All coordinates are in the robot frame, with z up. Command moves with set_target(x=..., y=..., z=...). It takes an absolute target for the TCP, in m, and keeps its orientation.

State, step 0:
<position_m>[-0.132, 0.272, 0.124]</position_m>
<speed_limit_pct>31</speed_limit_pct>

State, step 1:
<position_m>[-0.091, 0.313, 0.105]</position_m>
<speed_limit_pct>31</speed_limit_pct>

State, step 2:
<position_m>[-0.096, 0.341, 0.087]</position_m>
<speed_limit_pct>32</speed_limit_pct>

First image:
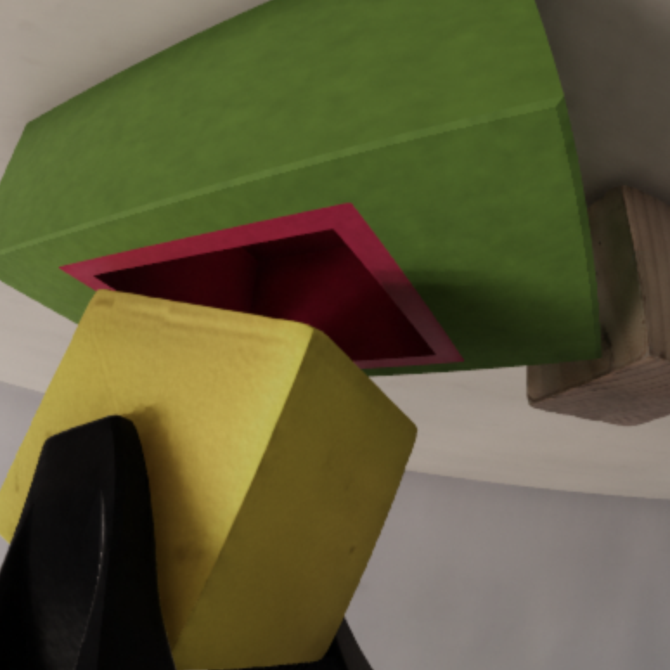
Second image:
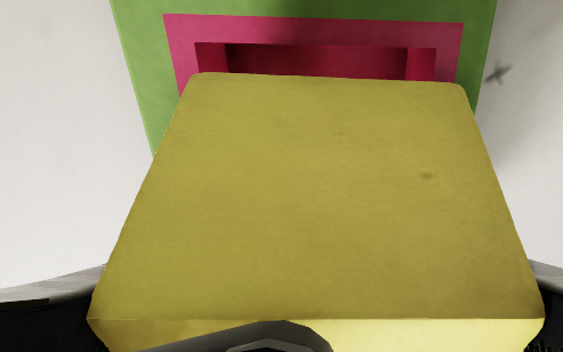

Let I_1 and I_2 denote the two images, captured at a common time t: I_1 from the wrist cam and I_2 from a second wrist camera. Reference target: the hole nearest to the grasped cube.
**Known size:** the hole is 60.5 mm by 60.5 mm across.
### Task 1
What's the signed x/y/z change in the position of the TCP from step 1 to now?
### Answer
[-0.005, 0.028, -0.018]
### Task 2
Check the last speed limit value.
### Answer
32%
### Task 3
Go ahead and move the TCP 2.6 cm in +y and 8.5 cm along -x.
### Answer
set_target(x=-0.181, y=0.367, z=0.087)
